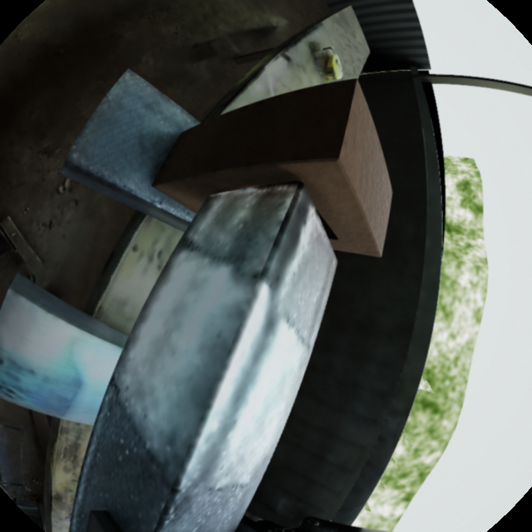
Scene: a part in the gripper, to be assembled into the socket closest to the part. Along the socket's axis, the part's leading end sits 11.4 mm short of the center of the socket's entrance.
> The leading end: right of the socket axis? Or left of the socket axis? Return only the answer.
Right
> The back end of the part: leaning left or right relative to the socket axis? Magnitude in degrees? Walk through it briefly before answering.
Leading end at (274, 229)
50 mm back along its center line: (232, 329)
If it were straight, that would be at (239, 331)
The difference has a component of 7.3 px left
At about 2.37 px/mm, that's 7.3 / 2.37 = 3.1 mm
Its back end leans asin(3.1 / 50) = 4° that way, so its leading end points right
Final answer: Left, 4 degrees
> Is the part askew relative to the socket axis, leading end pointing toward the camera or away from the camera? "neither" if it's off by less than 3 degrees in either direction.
Away
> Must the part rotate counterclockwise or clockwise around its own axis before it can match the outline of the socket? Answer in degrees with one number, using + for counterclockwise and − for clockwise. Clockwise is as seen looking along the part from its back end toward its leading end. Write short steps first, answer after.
Across its leading end, its midline runs from (235, 230) to (324, 229)
Matched to the socket, that would run from (235, 231) to (324, 228)
So it's rolled about 1° clockwise
Final answer: 1
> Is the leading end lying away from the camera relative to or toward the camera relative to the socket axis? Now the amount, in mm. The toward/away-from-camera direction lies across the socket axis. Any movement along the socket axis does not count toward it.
Toward, 8.7 mm
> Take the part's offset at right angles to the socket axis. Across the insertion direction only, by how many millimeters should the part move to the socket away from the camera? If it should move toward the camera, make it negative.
+8.7 mm
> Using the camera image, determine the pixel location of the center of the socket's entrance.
(278, 214)
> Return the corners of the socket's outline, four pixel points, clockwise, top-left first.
(212, 188), (295, 183), (339, 240), (268, 231)
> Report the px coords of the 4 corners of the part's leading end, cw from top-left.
(205, 195), (302, 179), (338, 263), (258, 258)
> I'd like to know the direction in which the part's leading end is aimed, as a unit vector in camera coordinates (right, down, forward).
[0.35, -0.84, 0.41]
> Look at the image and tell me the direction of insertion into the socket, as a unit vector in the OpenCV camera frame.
[0.32, -0.94, 0.15]
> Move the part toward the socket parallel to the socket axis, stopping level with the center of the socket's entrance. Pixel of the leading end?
(282, 208)
